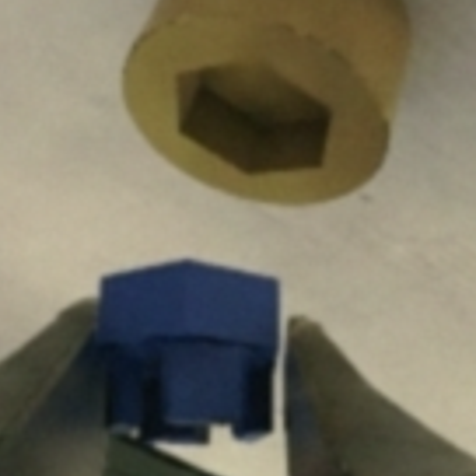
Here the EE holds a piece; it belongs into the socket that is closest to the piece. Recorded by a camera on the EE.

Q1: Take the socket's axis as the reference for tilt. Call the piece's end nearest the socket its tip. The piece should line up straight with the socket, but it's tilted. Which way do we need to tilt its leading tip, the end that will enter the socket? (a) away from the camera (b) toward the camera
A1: a
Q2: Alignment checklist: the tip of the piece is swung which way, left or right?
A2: left
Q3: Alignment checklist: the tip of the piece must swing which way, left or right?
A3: right
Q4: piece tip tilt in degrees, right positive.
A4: -17
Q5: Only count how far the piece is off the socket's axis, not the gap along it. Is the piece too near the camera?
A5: No
